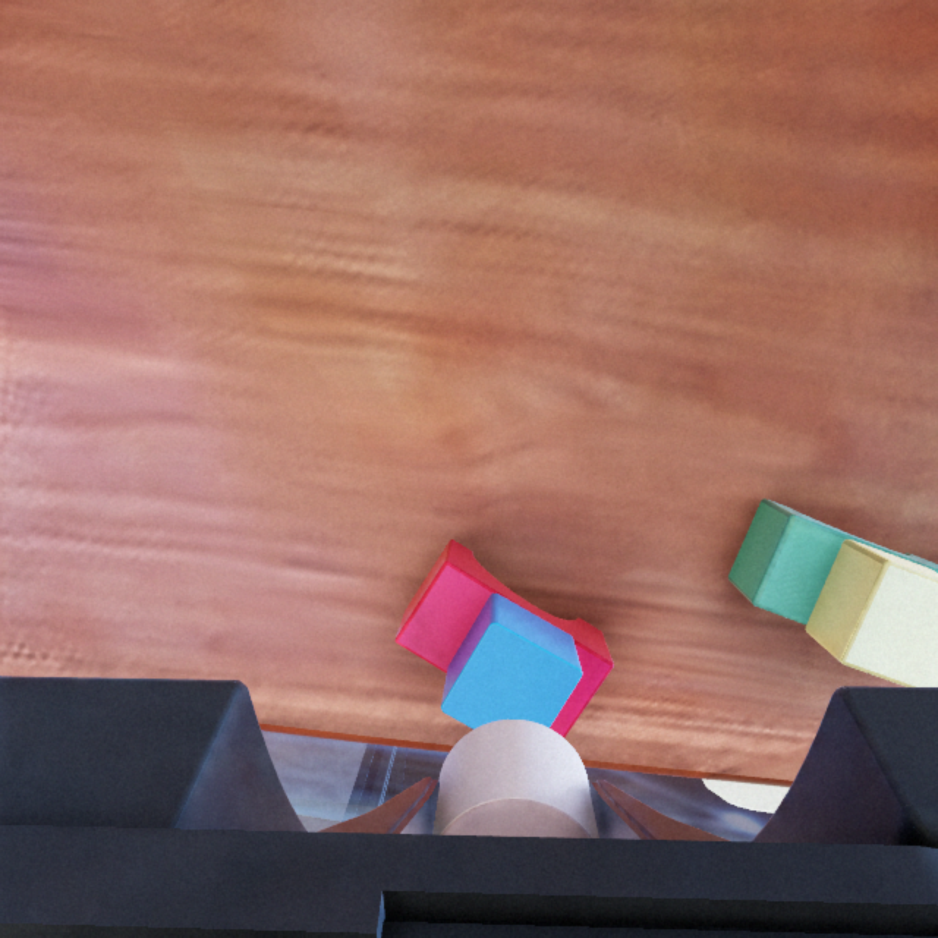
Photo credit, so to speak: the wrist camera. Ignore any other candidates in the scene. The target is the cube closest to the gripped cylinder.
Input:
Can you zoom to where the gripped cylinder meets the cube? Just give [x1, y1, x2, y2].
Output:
[310, 460, 730, 880]
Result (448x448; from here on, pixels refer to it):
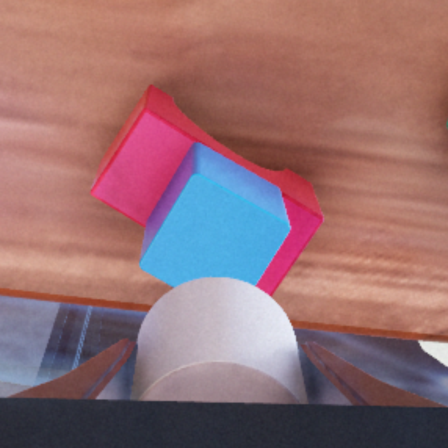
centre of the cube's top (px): [214, 247]
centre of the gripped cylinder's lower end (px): [216, 352]
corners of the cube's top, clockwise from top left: [194, 170], [293, 226], [233, 322], [136, 267]
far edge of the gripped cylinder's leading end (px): [219, 427]
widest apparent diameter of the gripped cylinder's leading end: 161 px
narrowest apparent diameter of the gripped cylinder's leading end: 150 px
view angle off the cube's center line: 22°
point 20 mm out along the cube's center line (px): [215, 281]
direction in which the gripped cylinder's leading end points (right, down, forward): [0.04, -0.13, 0.99]
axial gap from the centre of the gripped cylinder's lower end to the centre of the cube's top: 69.7 mm
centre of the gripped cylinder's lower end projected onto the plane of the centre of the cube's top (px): [211, 212]
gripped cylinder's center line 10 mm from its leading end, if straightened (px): [217, 382]
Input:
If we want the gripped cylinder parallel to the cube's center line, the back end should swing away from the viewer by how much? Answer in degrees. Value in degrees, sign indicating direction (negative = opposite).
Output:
1
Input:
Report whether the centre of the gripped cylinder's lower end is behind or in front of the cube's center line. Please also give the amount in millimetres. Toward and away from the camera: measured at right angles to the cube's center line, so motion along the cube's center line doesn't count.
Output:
9.1 mm in front
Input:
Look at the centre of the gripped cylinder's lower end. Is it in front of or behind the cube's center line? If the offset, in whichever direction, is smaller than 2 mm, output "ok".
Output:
in front
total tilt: 1°
